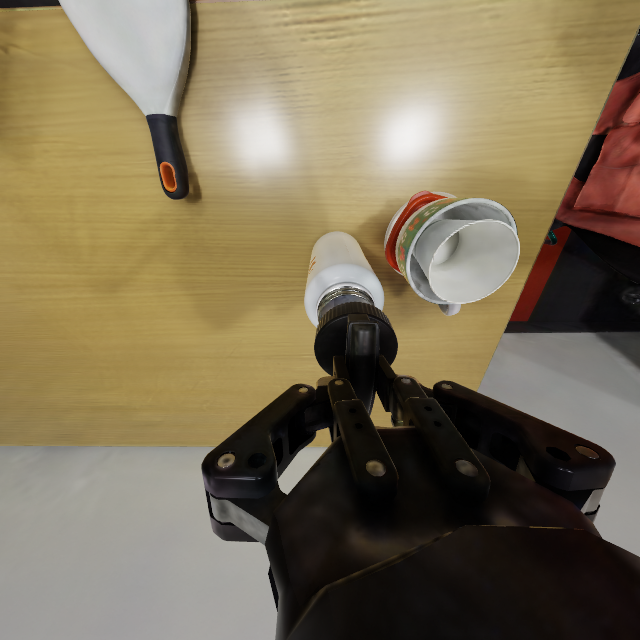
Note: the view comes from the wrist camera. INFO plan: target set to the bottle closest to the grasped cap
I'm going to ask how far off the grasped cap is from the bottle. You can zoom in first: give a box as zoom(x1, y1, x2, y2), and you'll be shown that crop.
zoom(280, 280, 440, 440)
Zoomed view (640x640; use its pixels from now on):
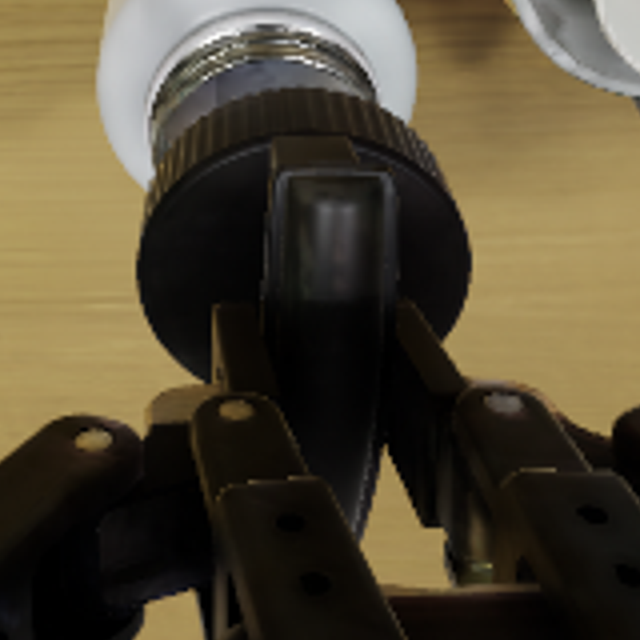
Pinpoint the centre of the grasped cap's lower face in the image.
[293, 223]
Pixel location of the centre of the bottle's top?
[269, 160]
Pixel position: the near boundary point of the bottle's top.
[250, 54]
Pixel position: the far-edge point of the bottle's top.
[286, 254]
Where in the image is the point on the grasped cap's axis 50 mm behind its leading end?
[315, 372]
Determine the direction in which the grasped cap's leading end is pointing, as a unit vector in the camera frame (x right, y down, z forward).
[0.05, -0.47, 0.88]
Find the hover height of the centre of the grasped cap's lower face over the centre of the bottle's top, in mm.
28.6 mm
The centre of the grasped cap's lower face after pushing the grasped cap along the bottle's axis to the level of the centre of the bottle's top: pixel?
[281, 159]
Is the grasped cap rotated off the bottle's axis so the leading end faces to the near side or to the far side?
Far side
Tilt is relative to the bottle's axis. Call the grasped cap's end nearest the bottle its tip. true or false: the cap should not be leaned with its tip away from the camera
true
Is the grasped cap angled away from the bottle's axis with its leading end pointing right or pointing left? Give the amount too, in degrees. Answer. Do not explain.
Right, 1.4 deg
